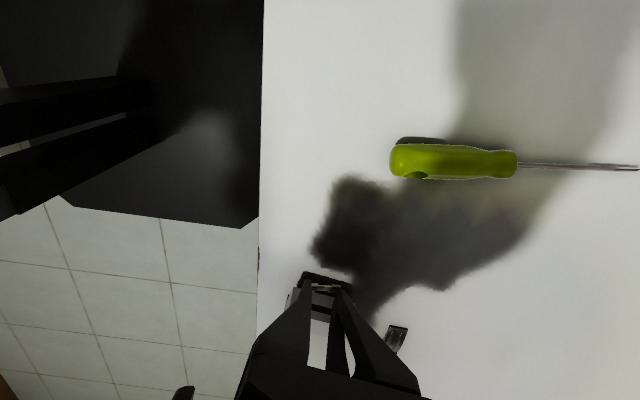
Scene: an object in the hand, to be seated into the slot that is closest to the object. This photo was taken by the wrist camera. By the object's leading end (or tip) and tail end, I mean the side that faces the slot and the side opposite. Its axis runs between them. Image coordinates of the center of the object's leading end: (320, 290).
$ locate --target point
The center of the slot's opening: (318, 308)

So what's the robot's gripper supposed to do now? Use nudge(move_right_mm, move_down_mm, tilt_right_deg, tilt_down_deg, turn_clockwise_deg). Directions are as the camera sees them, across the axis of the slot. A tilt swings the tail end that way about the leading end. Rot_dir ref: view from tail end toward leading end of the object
nudge(4.2, 3.8, 0, -6, 12)
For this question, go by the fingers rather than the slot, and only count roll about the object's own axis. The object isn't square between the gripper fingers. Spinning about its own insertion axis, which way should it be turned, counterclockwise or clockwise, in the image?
clockwise
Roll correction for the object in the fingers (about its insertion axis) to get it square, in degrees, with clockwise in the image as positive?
13°
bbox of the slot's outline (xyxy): [303, 301, 333, 315]
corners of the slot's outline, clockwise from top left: (304, 301), (333, 309), (332, 315), (303, 307)
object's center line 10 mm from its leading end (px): (325, 285)
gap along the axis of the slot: 21 mm
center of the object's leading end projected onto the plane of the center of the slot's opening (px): (313, 302)
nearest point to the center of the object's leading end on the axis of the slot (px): (327, 297)
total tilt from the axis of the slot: 6°
